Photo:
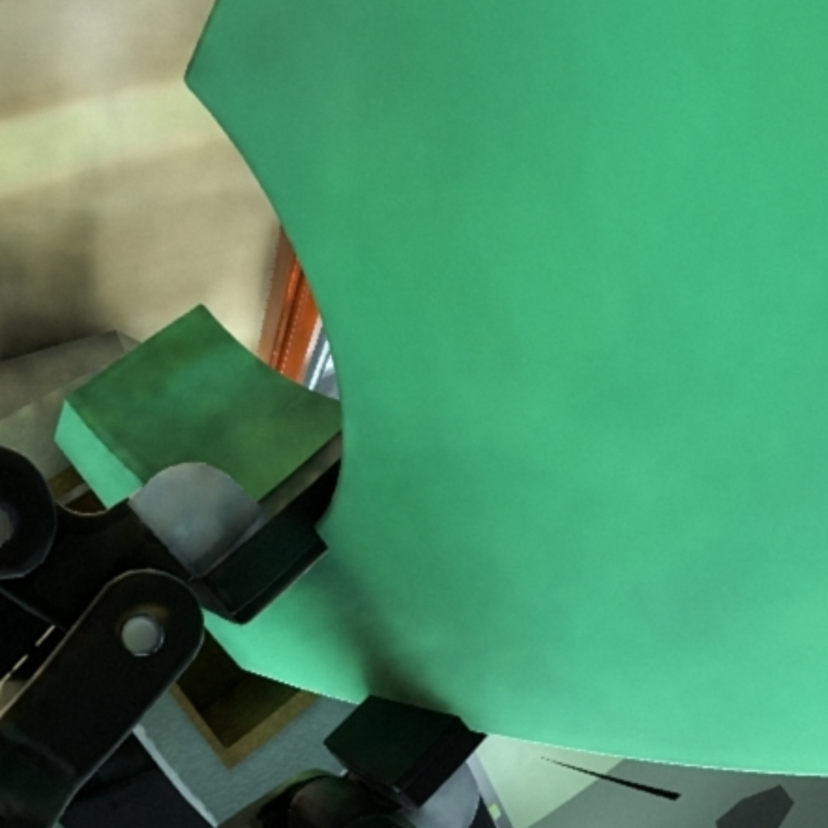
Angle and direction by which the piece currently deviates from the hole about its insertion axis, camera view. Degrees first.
6° counterclockwise
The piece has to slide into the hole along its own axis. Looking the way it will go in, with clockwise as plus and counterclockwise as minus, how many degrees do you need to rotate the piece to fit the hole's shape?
+6°
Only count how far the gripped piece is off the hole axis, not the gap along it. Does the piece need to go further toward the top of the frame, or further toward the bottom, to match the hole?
Further toward the bottom
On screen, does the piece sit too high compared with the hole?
Yes
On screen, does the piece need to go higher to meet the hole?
No
